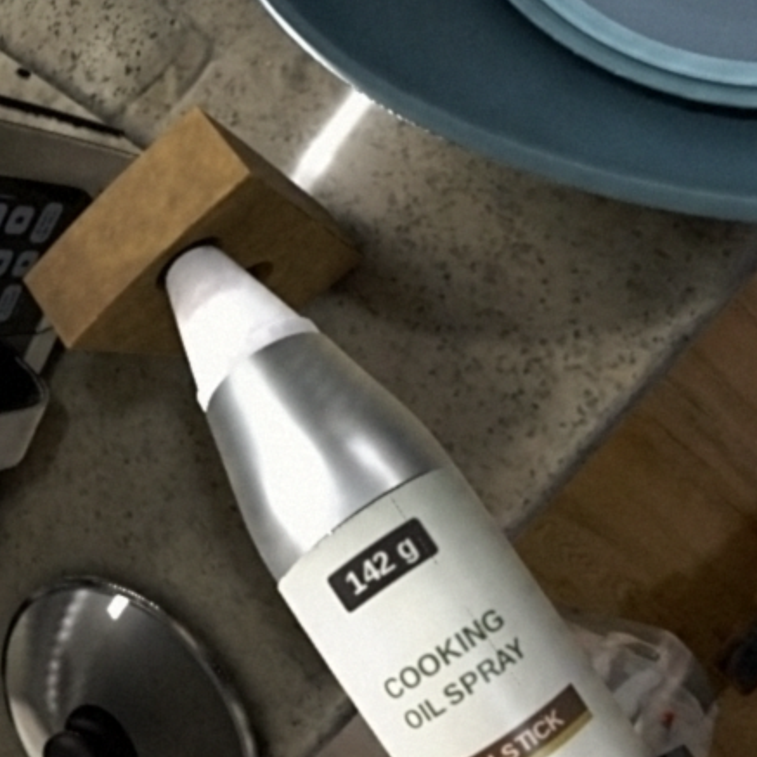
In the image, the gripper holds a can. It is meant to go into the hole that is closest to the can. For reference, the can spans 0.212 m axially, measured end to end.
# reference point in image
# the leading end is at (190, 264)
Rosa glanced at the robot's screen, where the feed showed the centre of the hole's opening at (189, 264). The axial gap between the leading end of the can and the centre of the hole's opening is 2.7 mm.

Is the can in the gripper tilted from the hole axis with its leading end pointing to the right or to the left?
Right

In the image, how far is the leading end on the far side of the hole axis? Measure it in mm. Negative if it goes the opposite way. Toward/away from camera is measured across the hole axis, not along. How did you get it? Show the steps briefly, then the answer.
Leading end at (190, 264), hole at (189, 264)
Gap along the axis ≈ 2.7 mm
Pushed straight in, it lands at (185, 257)
Its miss has a component of 7.8 px nearer to the camera
Scale that way ≈ 1.42 px/mm
Offset = 7.8 / 1.42 = 5.5 mm
Final answer: -5.5

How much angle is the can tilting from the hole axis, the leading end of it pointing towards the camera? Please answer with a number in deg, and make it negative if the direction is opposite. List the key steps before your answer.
If it were straight, the can would be seen about 65° from end-on
It's seen about 56° from end-on
Its back end leans 65 - 56 = 9° nearer to the camera, so its leading end points further from the camera
Final answer: -9

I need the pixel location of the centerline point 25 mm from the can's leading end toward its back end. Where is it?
(232, 326)

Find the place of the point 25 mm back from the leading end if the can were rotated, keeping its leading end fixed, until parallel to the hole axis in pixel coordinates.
(238, 329)
